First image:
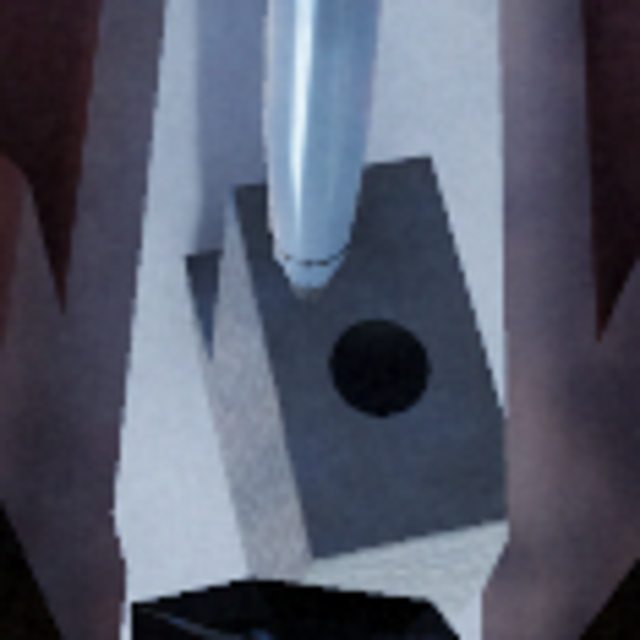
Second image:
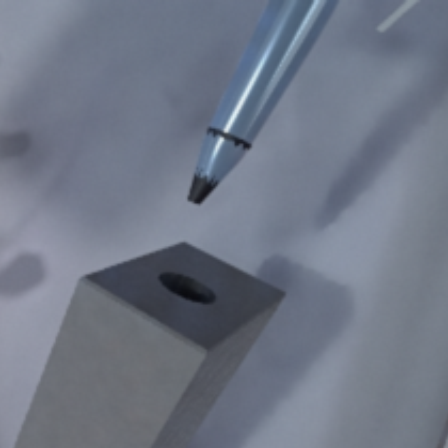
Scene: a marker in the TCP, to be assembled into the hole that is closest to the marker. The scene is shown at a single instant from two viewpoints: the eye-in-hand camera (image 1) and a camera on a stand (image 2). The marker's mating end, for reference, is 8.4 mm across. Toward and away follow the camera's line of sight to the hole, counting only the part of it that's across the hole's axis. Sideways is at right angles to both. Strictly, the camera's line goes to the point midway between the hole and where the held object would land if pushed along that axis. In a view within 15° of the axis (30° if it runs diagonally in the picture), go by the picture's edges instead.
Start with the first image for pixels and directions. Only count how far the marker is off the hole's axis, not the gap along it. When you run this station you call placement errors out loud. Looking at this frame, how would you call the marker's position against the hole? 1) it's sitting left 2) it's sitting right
1
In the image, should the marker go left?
No
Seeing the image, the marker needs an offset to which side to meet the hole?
The right
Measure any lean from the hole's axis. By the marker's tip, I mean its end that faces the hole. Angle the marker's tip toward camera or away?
away
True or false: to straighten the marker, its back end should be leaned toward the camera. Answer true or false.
true
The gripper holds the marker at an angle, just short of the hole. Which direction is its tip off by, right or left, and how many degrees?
Right, 6 degrees
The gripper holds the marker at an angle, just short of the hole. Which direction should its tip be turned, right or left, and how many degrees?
Left, 6 degrees
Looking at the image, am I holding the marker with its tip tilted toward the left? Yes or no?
No
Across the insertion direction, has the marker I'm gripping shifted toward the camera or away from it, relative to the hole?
It has shifted away from the camera.
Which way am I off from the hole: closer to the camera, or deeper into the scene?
Deeper into the scene.
